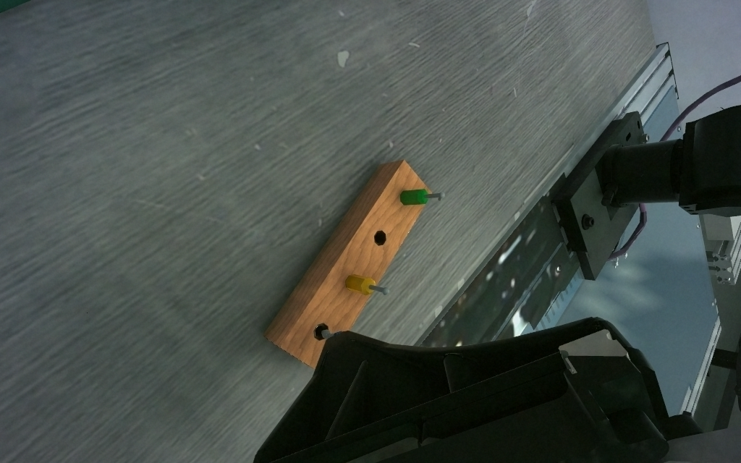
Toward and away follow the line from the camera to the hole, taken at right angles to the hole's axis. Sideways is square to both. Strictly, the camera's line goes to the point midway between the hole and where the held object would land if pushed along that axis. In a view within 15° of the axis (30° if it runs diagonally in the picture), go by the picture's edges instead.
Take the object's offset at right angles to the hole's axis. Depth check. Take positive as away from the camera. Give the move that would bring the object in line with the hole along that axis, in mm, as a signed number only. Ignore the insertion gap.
+2.7
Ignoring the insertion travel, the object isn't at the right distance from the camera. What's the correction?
Move it farther from the camera.
